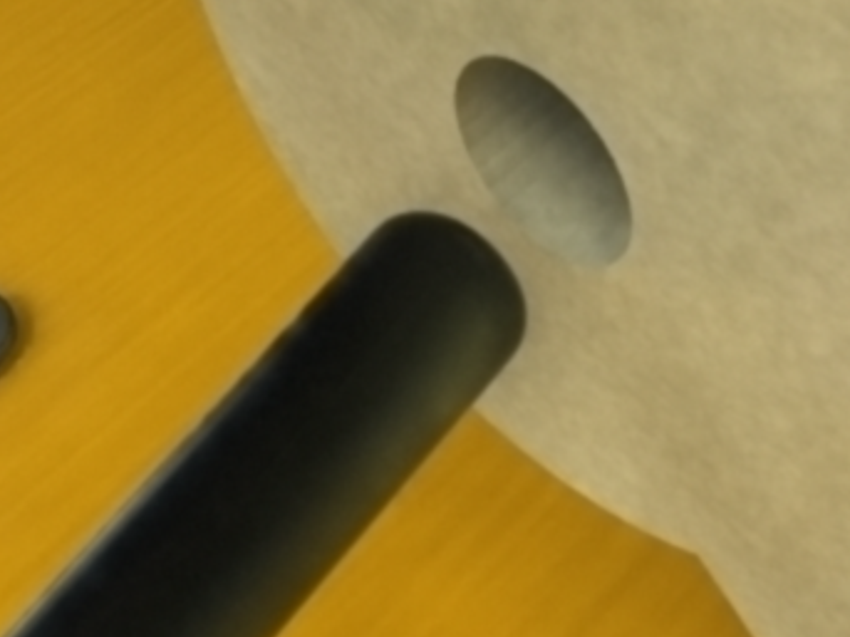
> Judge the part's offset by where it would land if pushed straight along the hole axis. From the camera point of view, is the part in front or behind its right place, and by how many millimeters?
Behind, 2.5 mm

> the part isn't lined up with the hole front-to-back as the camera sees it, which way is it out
back, away from the camera

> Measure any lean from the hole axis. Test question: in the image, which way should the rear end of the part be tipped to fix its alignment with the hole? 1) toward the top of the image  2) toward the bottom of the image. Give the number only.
1

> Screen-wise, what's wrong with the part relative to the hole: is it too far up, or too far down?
It's too far down on the screen.

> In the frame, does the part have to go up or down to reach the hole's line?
It has to go up in the frame.

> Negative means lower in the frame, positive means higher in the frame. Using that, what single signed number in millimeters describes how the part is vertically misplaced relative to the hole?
-1.5 mm
